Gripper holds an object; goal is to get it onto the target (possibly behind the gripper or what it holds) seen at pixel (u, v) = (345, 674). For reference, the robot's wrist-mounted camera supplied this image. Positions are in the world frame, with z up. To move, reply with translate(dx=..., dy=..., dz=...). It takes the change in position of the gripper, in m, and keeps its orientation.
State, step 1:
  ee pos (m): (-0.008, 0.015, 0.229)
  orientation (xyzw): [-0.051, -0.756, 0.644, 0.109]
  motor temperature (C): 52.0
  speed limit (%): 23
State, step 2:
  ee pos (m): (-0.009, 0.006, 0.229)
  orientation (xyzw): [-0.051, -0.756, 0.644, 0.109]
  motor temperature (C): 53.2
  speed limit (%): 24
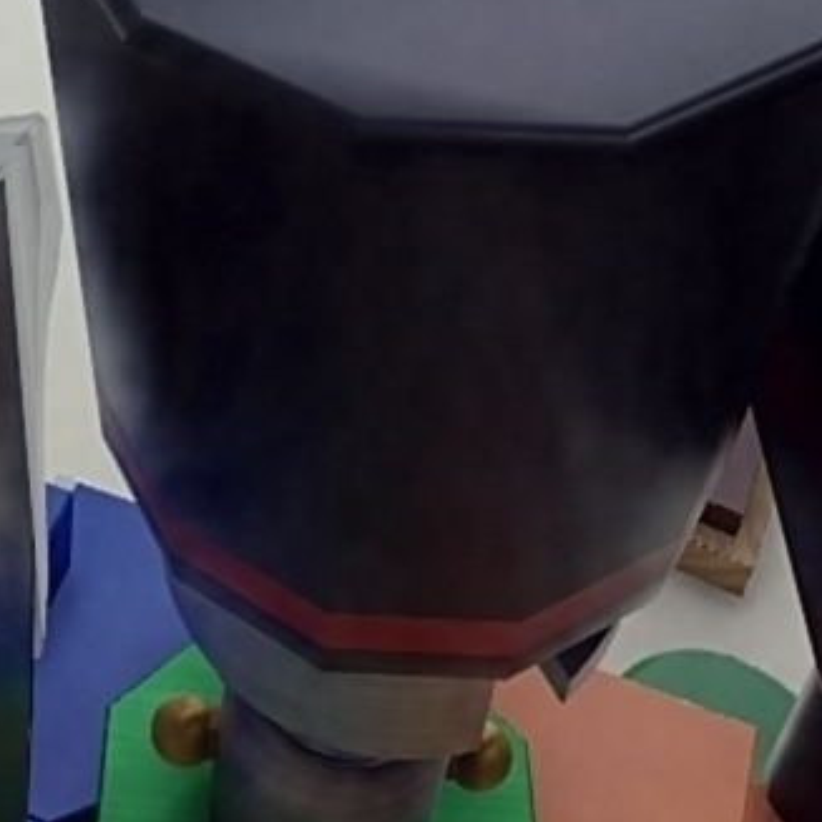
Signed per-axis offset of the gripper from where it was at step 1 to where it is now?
(-0.001, -0.009, 0.000)
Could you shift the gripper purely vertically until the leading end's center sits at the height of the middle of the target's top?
translate(dx=0.000, dy=0.000, dz=-0.007)
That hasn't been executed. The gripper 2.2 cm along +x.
translate(dx=0.022, dy=0.000, dz=0.000)
